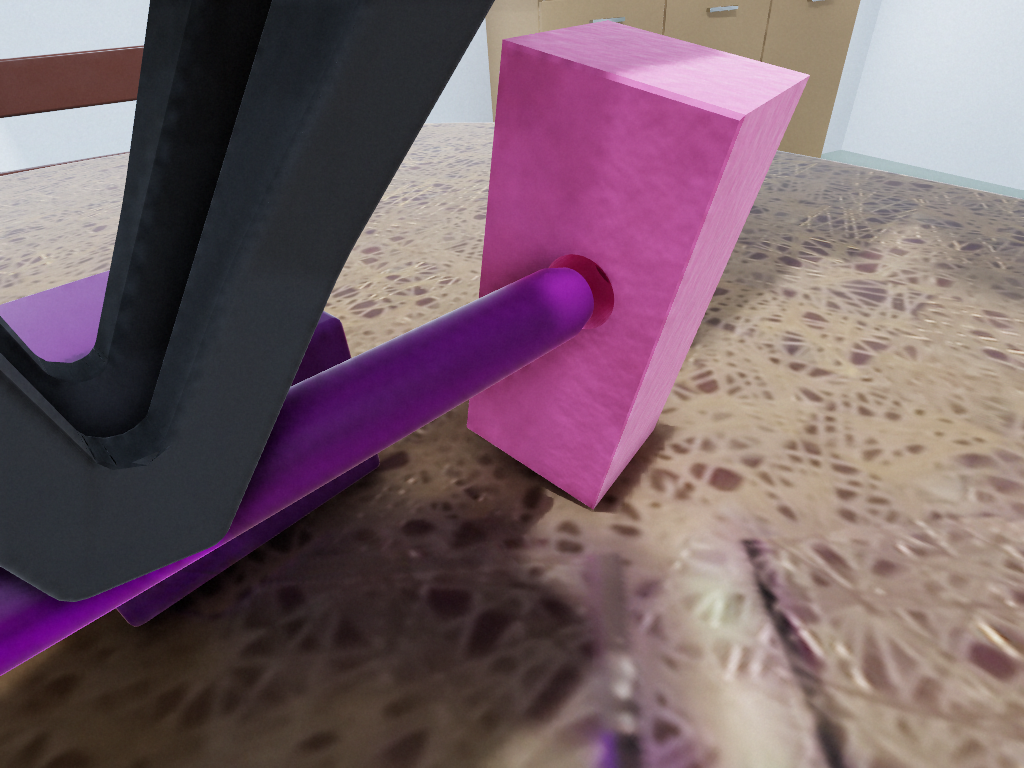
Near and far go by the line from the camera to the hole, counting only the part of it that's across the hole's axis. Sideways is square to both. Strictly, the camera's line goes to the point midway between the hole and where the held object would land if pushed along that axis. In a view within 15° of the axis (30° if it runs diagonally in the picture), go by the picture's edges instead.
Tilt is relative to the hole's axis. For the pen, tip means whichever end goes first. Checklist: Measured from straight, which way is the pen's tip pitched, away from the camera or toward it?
The tip is pitched 7° toward the camera.

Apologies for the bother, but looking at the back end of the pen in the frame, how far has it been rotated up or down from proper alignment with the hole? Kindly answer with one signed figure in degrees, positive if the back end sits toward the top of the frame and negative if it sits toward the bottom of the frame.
+8°

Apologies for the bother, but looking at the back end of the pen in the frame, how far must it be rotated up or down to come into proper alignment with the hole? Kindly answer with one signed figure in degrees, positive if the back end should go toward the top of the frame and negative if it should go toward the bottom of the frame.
-8°

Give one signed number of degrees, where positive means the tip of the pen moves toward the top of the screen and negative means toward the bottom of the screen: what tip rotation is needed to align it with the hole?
8
